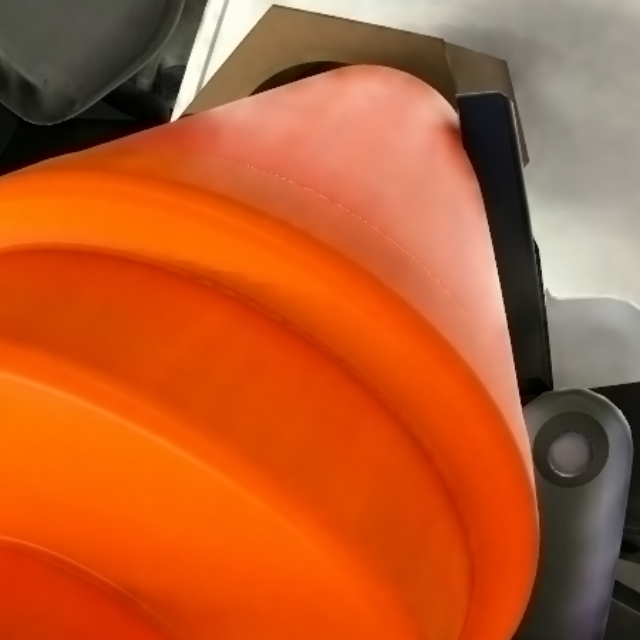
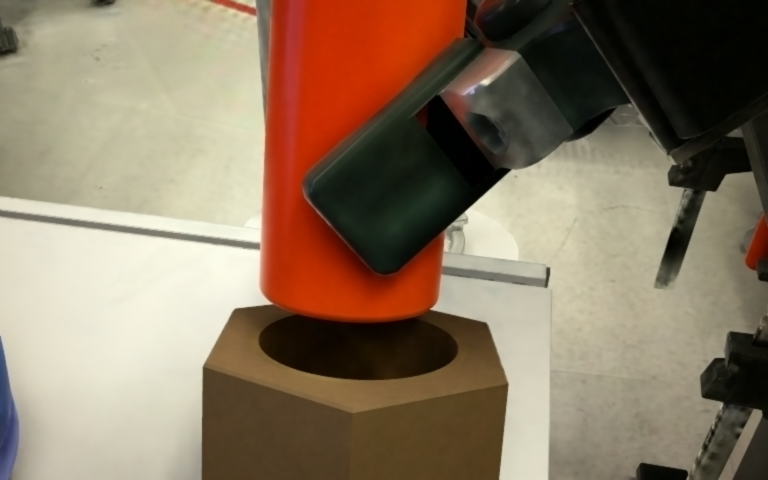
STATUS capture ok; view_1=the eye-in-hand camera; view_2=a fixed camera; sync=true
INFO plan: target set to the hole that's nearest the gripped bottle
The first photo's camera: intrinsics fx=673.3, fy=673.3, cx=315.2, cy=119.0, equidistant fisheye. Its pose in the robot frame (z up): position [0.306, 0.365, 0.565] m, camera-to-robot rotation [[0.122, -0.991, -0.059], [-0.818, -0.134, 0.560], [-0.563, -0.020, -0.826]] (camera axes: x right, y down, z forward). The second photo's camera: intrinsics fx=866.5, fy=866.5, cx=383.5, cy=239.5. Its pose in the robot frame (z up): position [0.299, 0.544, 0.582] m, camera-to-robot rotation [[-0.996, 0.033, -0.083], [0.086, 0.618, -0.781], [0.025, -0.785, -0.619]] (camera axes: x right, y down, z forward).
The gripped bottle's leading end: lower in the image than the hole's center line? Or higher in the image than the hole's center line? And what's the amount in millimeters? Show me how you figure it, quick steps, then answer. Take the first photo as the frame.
Leading end at (367, 171), hole at (325, 168)
Gap along the axis ≈ 6.5 mm
Pushed straight in, it lands at (371, 164)
Its miss has a component of 5.1 px up in the image
Scale that way ≈ 5.67 px/mm
Offset = 5.1 / 5.67 = 0.9 mm
So: Higher, 0.9 mm

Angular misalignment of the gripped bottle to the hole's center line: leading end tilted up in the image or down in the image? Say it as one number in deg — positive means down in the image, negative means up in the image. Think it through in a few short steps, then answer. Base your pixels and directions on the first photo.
Leading end at (367, 171)
50 mm back along its center line: (304, 279)
If it were straight, that would be at (306, 270)
The difference has a component of 8.8 px down in the image
At about 10.2 px/mm, that's 8.8 / 10.2 = 0.9 mm
Its tail end leans asin(0.9 / 50) = 1° that way, so its leading end points up in the image
So: -1

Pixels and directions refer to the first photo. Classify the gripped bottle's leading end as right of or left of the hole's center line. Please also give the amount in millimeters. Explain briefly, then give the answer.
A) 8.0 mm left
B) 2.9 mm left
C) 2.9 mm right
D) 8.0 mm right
Leading end at (367, 171), hole at (325, 168)
Gap along the axis ≈ 6.5 mm
Pushed straight in, it lands at (371, 164)
Its miss has a component of 45.7 px right
Scale that way ≈ 5.71 px/mm
Offset = 45.7 / 5.71 = 8.0 mm
So: D
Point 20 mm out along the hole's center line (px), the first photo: (302, 192)
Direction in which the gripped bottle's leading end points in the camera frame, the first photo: [0.19, -0.12, 0.97]
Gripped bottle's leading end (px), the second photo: (348, 295)
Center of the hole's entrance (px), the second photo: (358, 340)
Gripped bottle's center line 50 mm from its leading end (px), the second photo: (367, 30)
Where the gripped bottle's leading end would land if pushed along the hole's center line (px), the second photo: (347, 326)

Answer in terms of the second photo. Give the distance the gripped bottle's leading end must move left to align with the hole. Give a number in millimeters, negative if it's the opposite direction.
-2.3

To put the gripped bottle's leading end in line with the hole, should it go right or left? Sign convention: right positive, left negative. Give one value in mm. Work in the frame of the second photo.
2.3
